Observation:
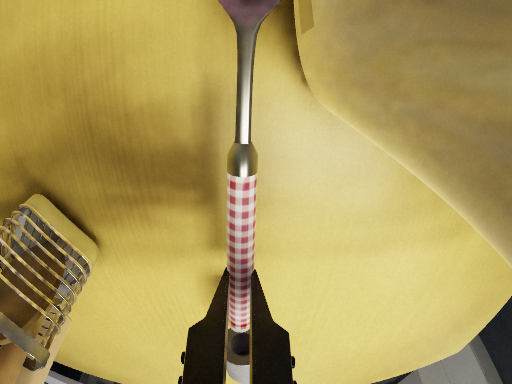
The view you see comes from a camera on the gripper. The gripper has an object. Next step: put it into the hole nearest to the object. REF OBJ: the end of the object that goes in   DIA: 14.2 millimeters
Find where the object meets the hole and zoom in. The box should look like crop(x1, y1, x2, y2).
crop(180, 260, 300, 380)
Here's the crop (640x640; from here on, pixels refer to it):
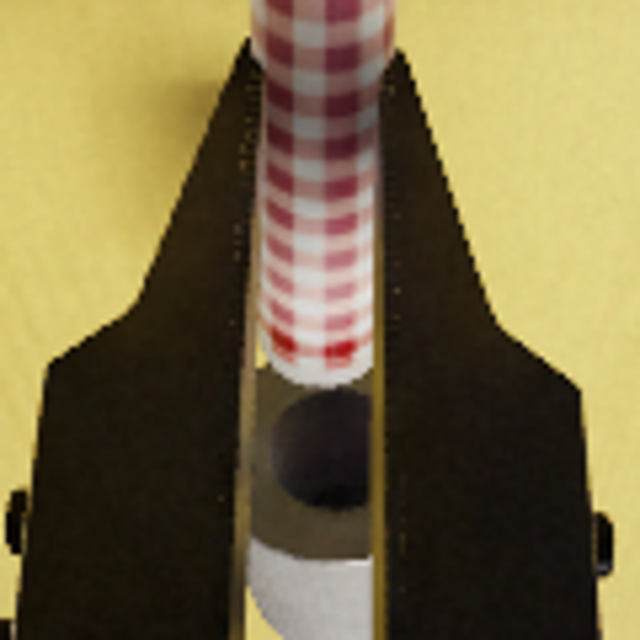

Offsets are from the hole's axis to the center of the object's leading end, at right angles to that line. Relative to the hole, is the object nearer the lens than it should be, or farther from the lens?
Farther

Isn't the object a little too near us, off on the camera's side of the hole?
No

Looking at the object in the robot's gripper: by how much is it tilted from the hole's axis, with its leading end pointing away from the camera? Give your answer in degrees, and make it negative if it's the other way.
1

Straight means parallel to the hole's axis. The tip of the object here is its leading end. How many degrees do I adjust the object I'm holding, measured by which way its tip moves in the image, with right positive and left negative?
4°

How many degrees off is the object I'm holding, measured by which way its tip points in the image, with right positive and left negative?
-4°
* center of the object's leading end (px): (321, 340)
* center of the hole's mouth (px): (337, 448)
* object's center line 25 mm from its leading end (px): (322, 213)
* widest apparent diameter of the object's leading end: 125 px
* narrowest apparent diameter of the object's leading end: 102 px
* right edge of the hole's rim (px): (407, 438)
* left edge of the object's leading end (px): (259, 345)
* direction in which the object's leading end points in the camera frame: [-0.05, 0.87, 0.49]
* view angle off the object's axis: 30°
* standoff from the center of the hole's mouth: 22.8 mm
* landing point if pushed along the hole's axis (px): (335, 428)
